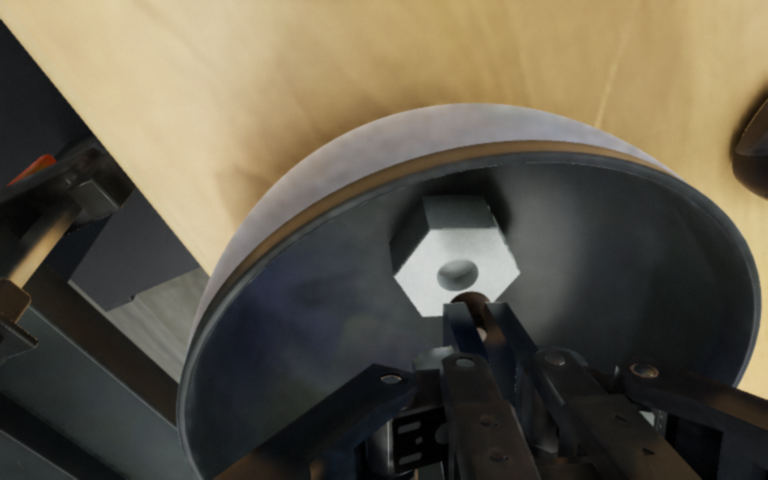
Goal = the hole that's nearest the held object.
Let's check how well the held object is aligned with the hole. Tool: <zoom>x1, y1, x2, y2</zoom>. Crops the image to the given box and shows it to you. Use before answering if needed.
<zoom>390, 210, 520, 340</zoom>
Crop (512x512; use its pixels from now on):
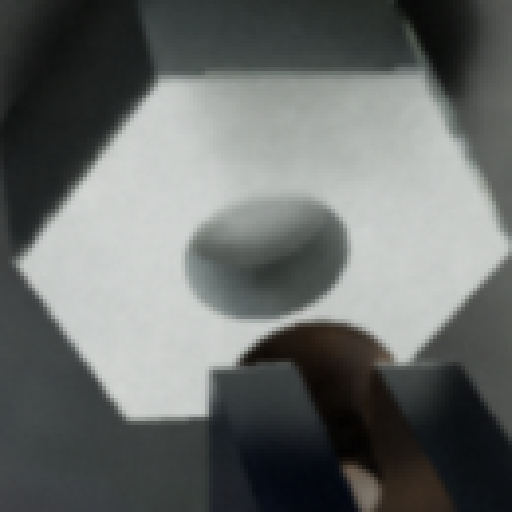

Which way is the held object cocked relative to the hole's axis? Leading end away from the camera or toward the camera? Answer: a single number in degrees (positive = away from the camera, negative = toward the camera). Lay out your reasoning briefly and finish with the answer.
Leading end at (312,389)
10 mm back along its center line: (332,464)
If it were straight, that would be at (336,472)
The difference has a component of 8.4 px toward the camera
At about 8.52 px/mm, that's 8.4 / 8.52 = 1.0 mm
Its rear end leans asin(1.0 / 10) = 6° that way, so its leading end points away from the camera
So: 6

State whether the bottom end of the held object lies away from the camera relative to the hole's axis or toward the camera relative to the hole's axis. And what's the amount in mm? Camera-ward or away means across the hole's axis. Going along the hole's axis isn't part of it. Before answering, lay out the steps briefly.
Leading end at (312,389), hole at (266,257)
Gap along the axis ≈ 22.5 mm
Pushed straight in, it lands at (264,228)
Its miss has a component of 28.6 px toward the camera
Scale that way ≈ 7.99 px/mm
Offset = 28.6 / 7.99 = 3.6 mm
So: Toward, 3.6 mm
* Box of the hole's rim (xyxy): [184, 191, 348, 320]
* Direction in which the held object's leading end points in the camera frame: [-0.02, -0.50, 0.87]
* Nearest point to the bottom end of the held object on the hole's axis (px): (313,420)
